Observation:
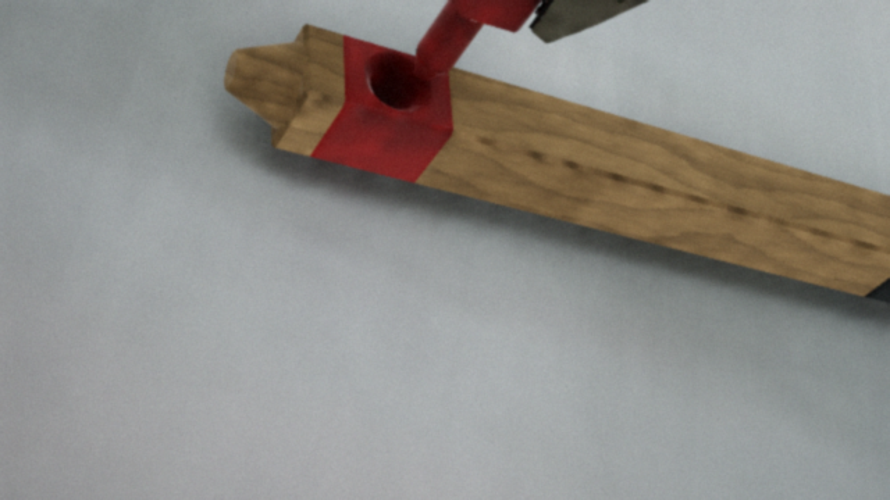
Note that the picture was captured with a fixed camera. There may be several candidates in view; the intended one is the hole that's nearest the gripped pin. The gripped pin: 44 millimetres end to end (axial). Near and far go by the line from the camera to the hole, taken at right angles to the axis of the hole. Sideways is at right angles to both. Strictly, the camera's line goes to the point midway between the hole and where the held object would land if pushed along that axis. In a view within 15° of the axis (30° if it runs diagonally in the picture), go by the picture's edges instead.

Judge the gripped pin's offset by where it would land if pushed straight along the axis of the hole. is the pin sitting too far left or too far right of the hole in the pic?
too far right

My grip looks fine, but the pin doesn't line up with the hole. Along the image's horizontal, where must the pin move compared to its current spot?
To the left of it.

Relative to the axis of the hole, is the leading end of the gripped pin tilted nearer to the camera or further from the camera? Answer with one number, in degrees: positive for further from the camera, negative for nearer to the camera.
0.8

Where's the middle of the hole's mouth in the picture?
(398, 81)

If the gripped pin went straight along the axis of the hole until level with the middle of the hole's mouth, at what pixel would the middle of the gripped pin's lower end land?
(415, 83)

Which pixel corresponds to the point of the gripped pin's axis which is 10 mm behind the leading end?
(448, 37)

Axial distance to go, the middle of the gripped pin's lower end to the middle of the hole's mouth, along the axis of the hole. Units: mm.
2.5 mm

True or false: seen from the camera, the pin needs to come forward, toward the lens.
True

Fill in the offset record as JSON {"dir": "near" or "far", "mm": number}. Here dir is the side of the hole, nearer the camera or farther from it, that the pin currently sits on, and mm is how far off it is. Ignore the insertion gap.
{"dir": "far", "mm": 2.3}

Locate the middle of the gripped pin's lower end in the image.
(422, 74)

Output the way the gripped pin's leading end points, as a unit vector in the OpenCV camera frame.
[-0.44, 0.52, 0.73]

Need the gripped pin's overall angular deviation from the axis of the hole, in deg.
0.8
